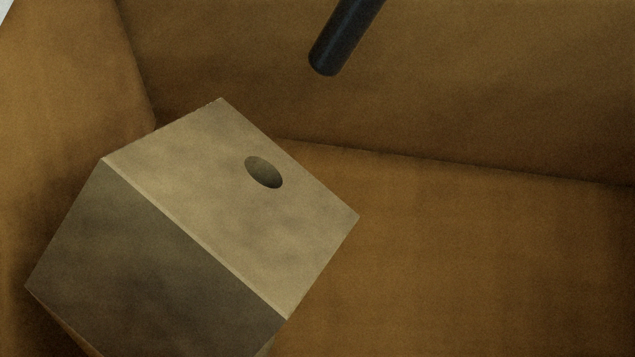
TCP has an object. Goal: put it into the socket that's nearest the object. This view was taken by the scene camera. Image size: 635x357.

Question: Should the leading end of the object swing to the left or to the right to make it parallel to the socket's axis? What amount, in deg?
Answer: Left, 4°
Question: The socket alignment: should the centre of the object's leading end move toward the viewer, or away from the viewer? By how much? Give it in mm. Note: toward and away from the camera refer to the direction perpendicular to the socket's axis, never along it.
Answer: Toward, 5.6 mm
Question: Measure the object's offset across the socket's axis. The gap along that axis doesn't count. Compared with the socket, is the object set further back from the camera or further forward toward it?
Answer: Further back
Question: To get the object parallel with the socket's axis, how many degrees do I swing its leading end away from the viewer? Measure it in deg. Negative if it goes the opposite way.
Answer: -15
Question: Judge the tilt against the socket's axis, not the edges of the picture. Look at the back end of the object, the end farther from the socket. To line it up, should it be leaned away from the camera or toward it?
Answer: Away
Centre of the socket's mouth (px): (263, 172)
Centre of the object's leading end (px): (321, 67)
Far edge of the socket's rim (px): (270, 163)
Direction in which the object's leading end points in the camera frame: [-0.43, 0.59, 0.69]
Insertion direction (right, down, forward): [-0.57, 0.68, 0.46]
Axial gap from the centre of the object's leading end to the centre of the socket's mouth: 33.0 mm
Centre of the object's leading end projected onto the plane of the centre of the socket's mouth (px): (256, 154)
